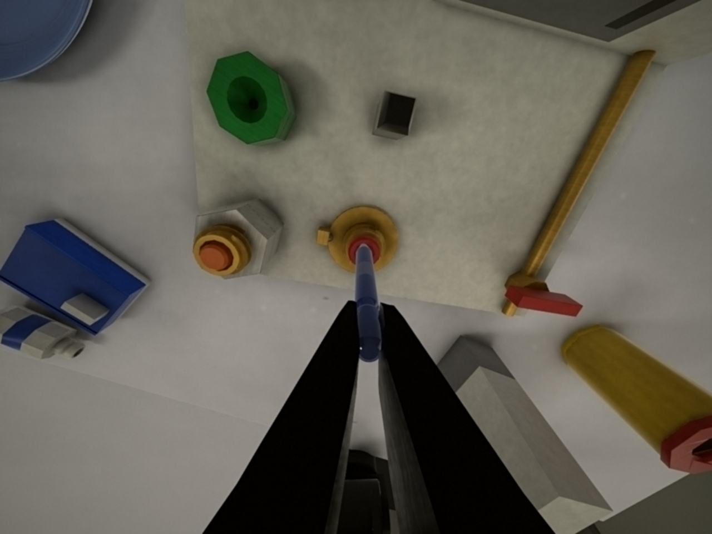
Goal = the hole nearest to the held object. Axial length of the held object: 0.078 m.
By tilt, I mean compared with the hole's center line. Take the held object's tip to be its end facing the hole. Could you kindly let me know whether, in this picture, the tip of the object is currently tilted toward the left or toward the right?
The tip is tilted toward the right.
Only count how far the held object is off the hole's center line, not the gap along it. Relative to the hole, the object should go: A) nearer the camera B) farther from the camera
B
